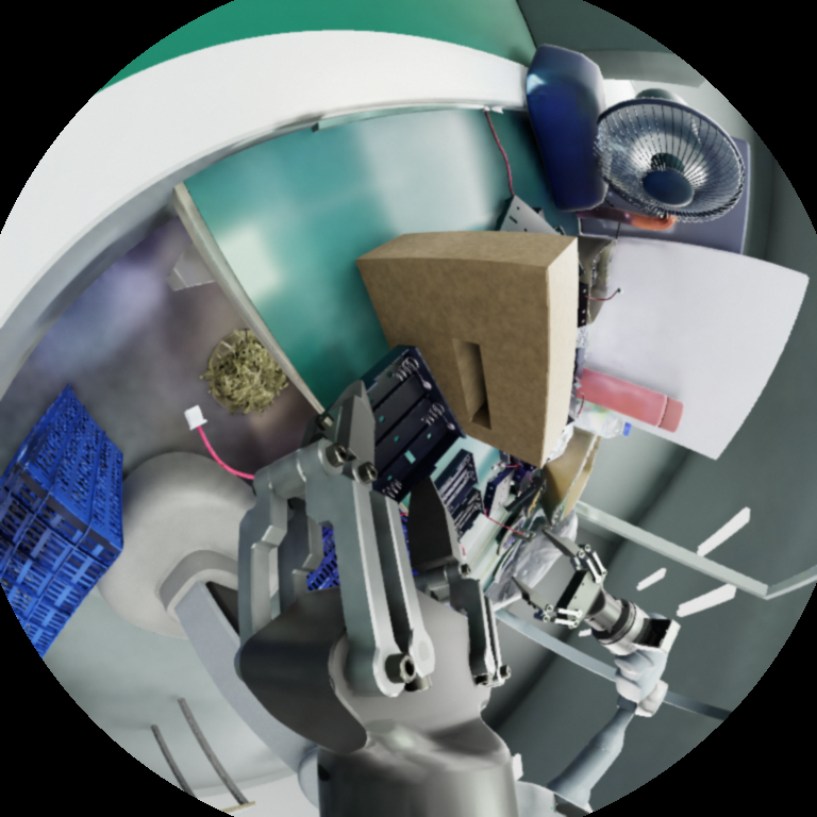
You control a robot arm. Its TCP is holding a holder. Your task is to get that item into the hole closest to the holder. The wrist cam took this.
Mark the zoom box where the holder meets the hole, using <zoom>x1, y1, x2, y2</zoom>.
<zoom>320, 290, 540, 510</zoom>
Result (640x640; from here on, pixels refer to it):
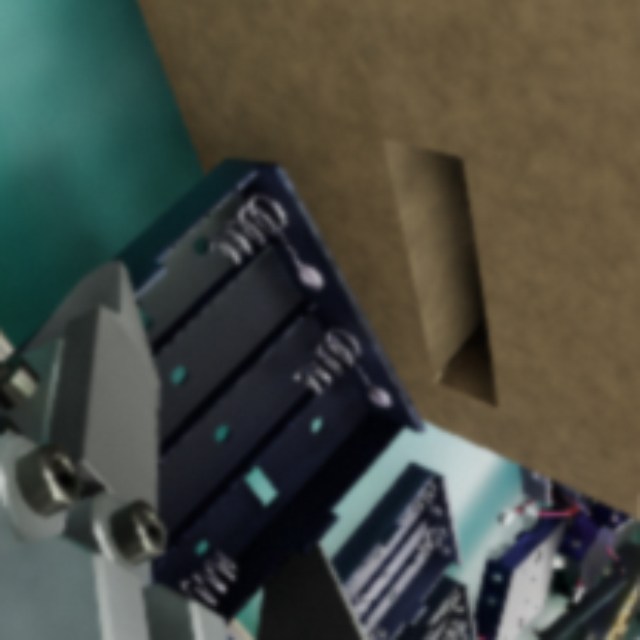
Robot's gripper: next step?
Swing the holder's back end 6 degrees to the near side, pivoting on its leading end. Twist it 13 degrees clockwise, as seen from its back end. Move the holder 13.4 mm right and 1.1 mm to the far side. Then slide it straight in.
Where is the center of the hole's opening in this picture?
(447, 286)
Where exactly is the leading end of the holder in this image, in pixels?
(336, 299)
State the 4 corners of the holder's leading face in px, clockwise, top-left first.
(228, 154), (284, 159), (430, 427), (375, 405)
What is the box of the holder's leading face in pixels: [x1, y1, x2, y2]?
[228, 154, 430, 427]
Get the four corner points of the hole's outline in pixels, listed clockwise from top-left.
(381, 137), (462, 157), (497, 408), (434, 381)
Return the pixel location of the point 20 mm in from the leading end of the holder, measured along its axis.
(261, 377)
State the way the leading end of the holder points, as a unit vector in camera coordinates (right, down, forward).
[0.67, -0.68, 0.30]
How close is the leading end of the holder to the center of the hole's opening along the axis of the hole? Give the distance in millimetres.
18.9 mm
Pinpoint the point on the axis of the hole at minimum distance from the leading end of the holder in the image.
(390, 352)
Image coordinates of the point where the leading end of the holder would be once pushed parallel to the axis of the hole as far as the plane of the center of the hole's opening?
(396, 235)
